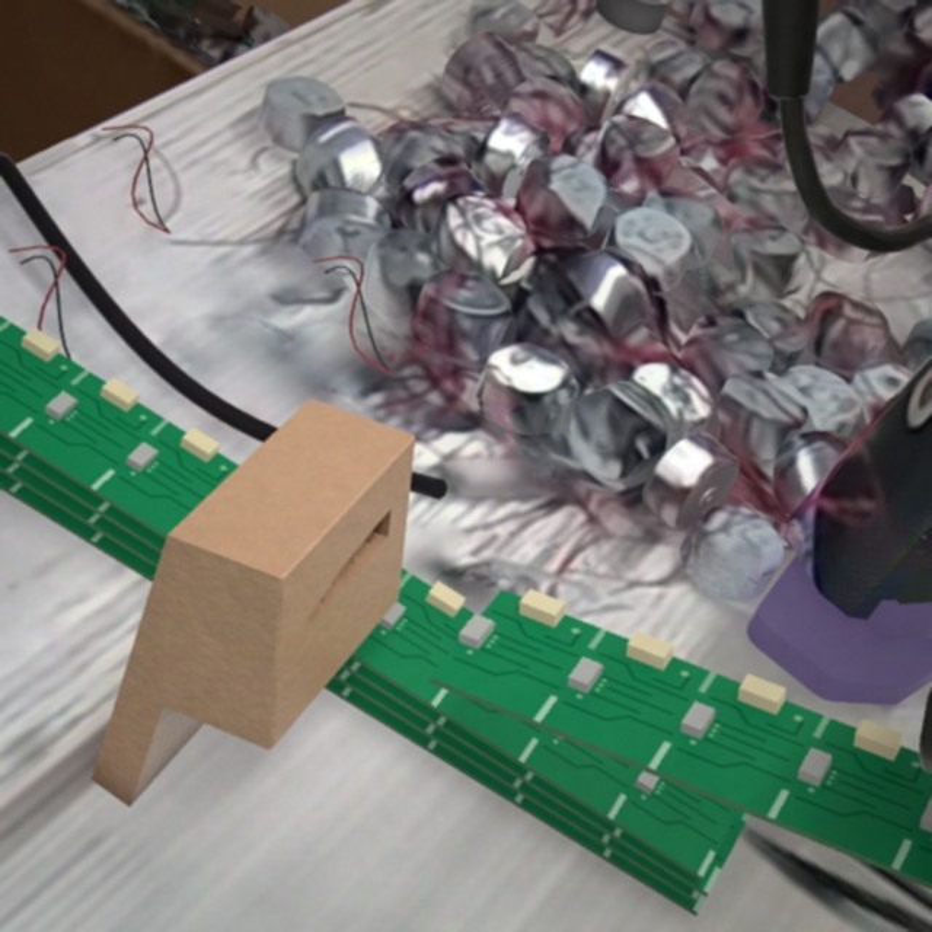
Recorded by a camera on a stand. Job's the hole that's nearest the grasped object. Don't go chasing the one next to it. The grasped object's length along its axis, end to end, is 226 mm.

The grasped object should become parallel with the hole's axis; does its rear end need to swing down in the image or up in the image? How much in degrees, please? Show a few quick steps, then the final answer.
Leading end at [466, 630]
50 mm back along its center line: [711, 727]
If it were straight, that would be at [713, 725]
The difference has a component of 2.7 px down in the image
At about 5.54 px/mm, that's 2.7 / 5.54 = 0.5 mm
Its rear end leans asin(0.5 / 50) = 1° that way, so its leading end points up in the image
Final answer: up, 1 deg

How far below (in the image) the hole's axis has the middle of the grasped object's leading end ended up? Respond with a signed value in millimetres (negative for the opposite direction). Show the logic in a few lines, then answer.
Leading end at [466, 630], hole at [349, 567]
Gap along the axis ≈ 27.0 mm
Pushed straight in, it lands at [339, 582]
Its miss has a component of 17.3 px down in the image
Scale that way ≈ 5.2 px/mm
Offset = 17.3 / 5.2 = 3.3 mm
Final answer: 3.3

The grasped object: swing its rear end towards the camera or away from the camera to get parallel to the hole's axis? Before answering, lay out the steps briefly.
If it were straight, the grasped object would be seen about 74° from end-on
It's seen about 73° from end-on
Its rear end leans 74 - 73 = 1° towards the camera, so its leading end points away from the camera
Final answer: away

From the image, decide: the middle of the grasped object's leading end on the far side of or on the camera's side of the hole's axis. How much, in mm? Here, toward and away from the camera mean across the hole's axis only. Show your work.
Leading end at [466, 630], hole at [349, 567]
Gap along the axis ≈ 27.0 mm
Pushed straight in, it lands at [339, 582]
Its miss has a component of 4.3 px towards the camera
Scale that way ≈ 1.73 px/mm
Offset = 4.3 / 1.73 = 2.5 mm
Final answer: camera's side, 2.5 mm
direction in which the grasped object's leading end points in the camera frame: [-0.89, -0.32, 0.33]
